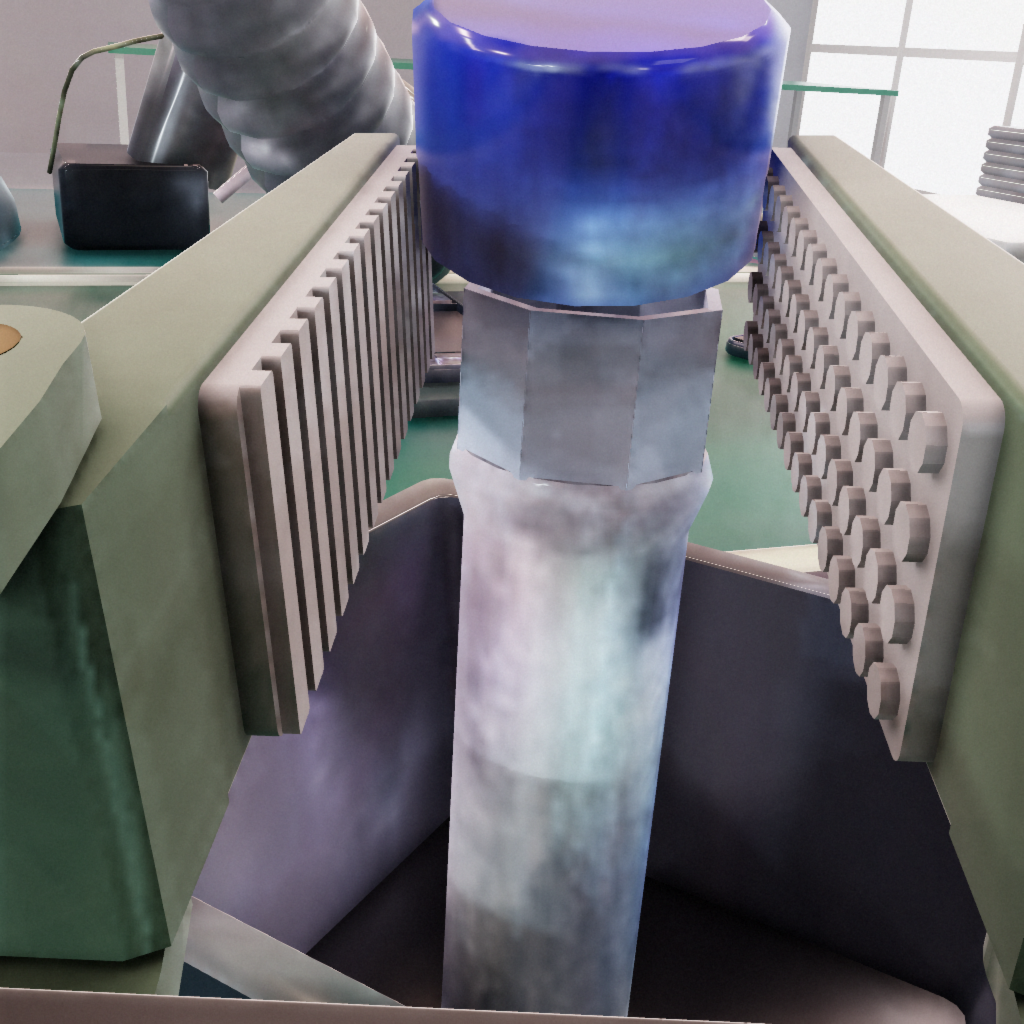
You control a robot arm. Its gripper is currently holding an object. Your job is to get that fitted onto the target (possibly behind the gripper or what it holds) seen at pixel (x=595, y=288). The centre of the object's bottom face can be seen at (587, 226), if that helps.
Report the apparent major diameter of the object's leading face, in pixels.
337 px
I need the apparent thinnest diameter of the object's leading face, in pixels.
144 px
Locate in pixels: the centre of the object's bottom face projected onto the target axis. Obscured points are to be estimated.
(601, 220)
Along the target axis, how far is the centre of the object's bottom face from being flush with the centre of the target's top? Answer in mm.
7.2 mm
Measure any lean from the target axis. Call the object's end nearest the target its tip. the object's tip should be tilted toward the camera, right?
yes
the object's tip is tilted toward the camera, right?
no
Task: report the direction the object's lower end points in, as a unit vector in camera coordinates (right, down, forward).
[-0.02, 0.78, 0.62]
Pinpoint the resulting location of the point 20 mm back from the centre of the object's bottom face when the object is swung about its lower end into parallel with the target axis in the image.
(604, 12)
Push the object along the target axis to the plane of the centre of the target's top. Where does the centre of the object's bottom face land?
(581, 296)
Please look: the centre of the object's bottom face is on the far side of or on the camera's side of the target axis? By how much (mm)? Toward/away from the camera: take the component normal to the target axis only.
camera's side, 4.9 mm
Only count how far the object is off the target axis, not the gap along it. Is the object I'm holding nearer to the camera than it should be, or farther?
It's nearer than it should be.
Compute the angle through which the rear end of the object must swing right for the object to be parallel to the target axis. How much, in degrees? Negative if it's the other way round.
1
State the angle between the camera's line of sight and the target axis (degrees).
79°
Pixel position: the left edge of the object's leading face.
(419, 217)
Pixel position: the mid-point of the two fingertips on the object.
(589, 257)
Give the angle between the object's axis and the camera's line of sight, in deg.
66°
